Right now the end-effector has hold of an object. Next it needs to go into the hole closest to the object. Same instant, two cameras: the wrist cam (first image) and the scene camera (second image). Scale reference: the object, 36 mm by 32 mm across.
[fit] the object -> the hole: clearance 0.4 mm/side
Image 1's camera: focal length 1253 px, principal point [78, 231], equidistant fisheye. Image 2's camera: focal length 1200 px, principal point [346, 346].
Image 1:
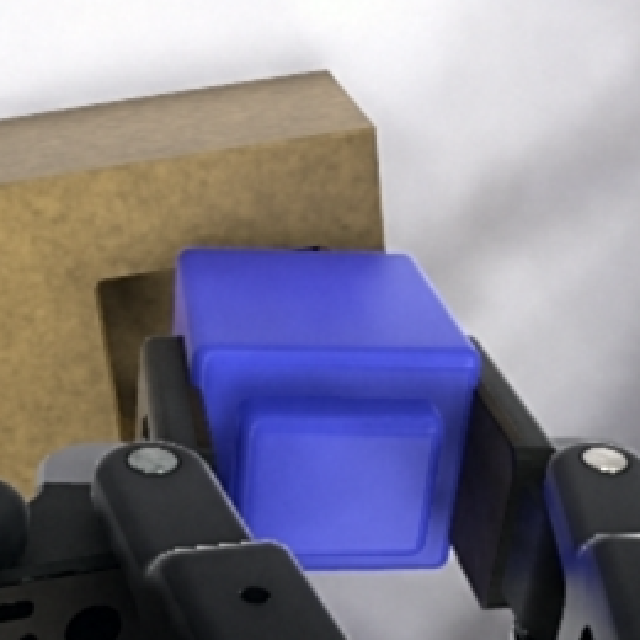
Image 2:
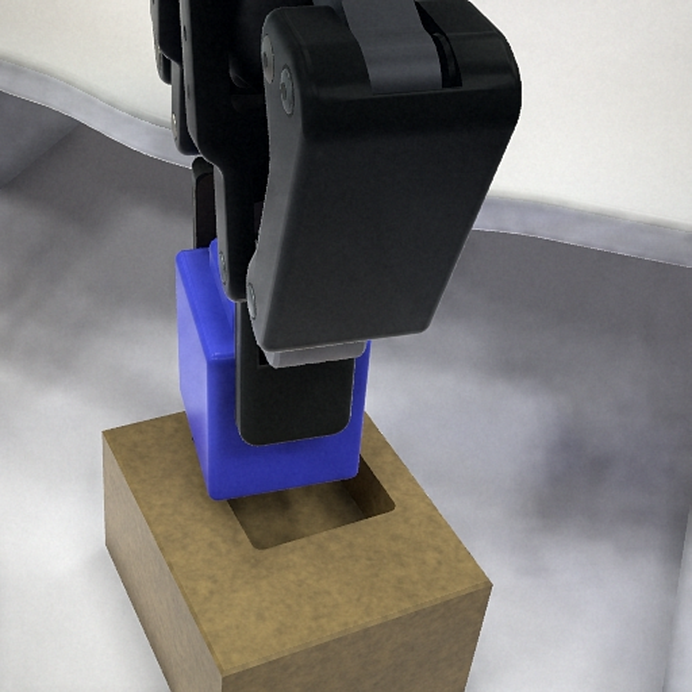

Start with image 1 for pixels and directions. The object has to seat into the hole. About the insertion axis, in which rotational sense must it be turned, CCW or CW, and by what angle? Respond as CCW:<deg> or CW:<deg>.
CCW:10
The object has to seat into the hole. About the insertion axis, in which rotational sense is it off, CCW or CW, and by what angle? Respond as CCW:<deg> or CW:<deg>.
CW:10
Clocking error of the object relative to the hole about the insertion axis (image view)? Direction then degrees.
CW 10 deg
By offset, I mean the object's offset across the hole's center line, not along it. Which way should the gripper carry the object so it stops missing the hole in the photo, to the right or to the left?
It should carry it to the left.
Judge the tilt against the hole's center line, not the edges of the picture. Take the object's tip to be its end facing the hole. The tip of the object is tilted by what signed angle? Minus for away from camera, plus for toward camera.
-3°
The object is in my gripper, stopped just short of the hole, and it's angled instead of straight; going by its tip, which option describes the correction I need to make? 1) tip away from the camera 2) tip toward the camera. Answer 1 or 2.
2
